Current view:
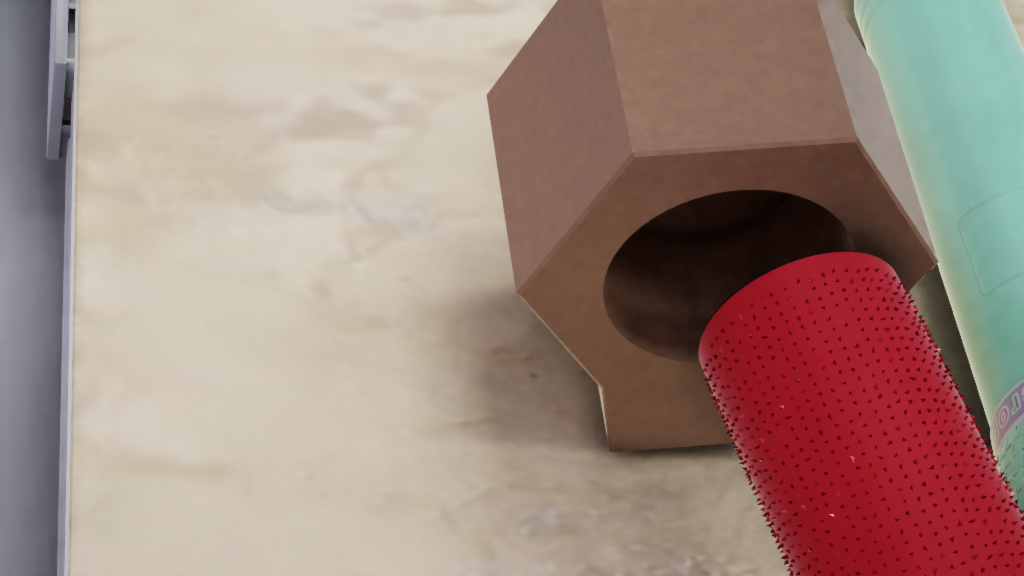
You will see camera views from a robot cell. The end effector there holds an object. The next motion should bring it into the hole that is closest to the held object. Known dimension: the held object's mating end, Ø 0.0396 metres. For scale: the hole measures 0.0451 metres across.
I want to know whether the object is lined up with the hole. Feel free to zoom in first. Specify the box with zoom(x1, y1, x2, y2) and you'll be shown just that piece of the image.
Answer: zoom(464, 16, 1024, 576)
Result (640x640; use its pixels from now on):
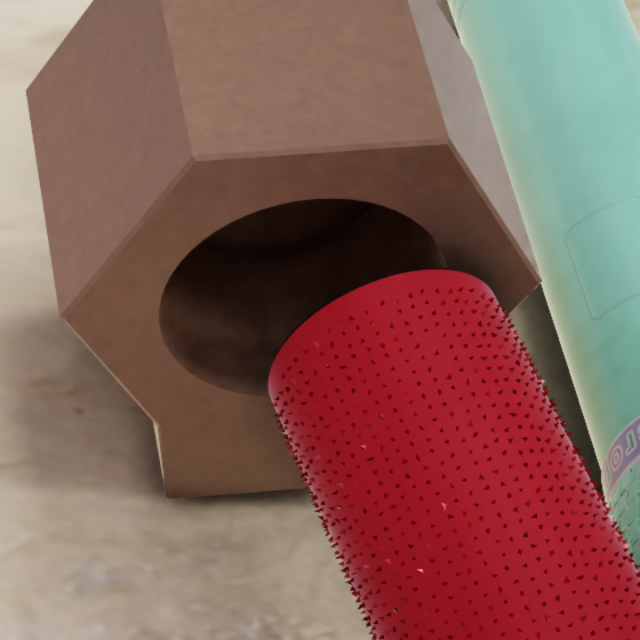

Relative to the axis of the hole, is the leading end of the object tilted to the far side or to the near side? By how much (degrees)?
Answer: Near side, 7°

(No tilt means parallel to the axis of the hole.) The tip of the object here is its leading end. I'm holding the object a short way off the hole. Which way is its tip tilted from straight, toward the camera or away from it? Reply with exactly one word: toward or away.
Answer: toward

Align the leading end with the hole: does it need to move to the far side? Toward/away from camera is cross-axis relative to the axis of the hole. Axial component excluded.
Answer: No

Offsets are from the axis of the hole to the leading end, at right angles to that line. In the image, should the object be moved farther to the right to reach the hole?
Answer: No
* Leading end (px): (381, 345)
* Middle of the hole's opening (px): (303, 301)
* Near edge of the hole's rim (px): (278, 204)
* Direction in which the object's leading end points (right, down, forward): [-0.30, -0.76, 0.58]
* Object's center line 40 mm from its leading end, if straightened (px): (434, 551)
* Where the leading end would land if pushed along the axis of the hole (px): (373, 316)
